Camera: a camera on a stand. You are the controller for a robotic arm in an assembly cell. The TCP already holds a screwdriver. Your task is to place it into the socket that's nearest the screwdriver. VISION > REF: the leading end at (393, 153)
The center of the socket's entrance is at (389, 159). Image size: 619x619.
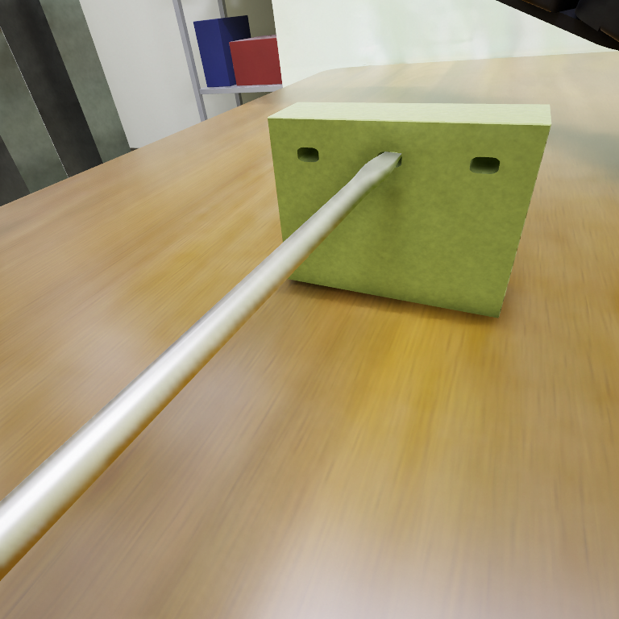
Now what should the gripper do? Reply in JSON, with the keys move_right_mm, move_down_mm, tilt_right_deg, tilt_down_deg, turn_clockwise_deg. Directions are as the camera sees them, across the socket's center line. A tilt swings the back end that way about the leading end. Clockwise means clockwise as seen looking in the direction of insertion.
{"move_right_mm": -2.0, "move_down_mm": 3.2, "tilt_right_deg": 4, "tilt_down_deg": -1, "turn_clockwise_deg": 0}
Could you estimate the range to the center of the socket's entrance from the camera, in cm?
12.2 cm
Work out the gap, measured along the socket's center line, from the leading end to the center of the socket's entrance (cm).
0.46
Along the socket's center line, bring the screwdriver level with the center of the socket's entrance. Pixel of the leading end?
(397, 148)
